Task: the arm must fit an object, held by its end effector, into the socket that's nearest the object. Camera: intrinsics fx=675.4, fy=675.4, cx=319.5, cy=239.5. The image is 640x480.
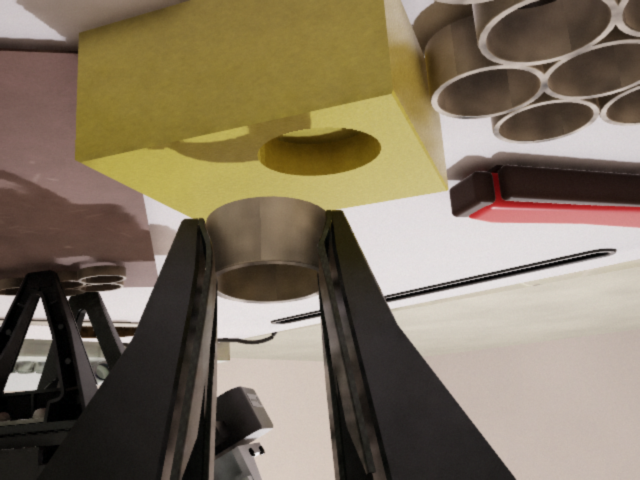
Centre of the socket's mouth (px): (319, 153)
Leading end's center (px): (268, 224)
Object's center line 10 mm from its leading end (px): (269, 269)
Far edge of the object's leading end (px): (272, 247)
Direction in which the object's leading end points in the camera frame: [-0.05, -0.92, 0.39]
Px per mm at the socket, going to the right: 4.7
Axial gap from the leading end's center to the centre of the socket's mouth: 14.9 mm
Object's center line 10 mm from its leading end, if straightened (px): (270, 271)
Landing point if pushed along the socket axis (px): (265, 156)

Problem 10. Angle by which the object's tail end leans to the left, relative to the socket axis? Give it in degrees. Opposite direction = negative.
+1

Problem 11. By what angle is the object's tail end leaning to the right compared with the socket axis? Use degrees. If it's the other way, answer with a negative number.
-1

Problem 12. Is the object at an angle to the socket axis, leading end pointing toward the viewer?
No

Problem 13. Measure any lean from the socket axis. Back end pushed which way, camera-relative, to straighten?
Away from the camera.
